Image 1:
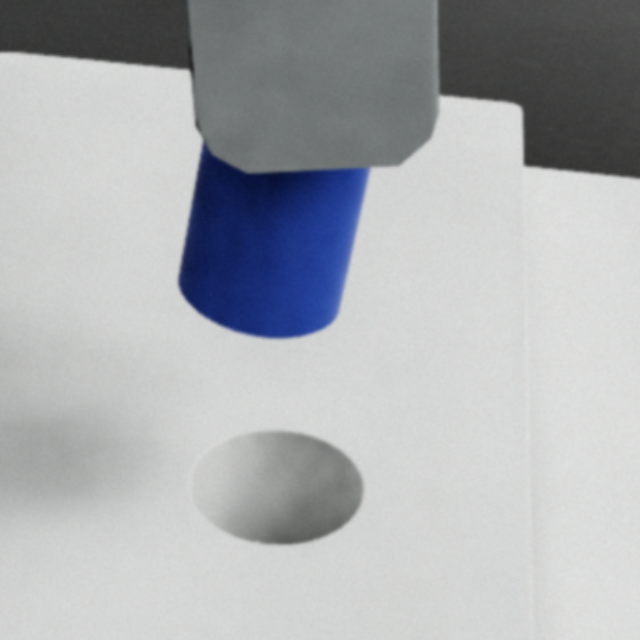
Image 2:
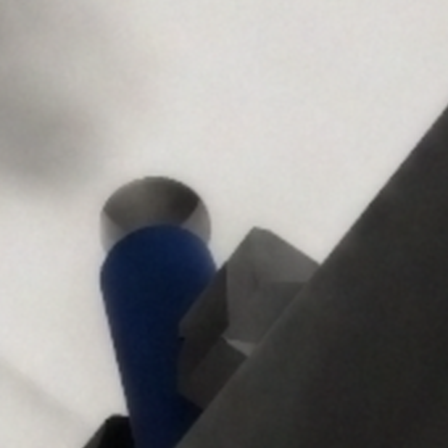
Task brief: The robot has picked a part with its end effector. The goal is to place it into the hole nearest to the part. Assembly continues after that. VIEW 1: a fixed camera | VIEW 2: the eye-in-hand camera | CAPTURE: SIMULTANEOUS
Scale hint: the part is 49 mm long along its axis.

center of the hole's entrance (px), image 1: [276, 482]
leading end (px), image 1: [258, 294]
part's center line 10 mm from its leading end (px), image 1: [277, 201]
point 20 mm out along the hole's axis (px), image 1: [284, 298]
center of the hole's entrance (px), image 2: [154, 228]
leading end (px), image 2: [156, 273]
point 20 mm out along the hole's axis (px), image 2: [163, 300]
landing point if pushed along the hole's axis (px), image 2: [149, 207]
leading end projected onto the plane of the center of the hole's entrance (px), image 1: [251, 465]
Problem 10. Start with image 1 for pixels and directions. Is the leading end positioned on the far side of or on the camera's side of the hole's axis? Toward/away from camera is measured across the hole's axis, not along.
far side
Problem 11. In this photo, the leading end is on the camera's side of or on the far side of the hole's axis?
far side
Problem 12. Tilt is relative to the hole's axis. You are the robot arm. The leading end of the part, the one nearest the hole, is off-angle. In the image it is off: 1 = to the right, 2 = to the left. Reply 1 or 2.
2
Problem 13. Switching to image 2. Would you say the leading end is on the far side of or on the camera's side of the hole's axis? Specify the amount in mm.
camera's side, 4 mm
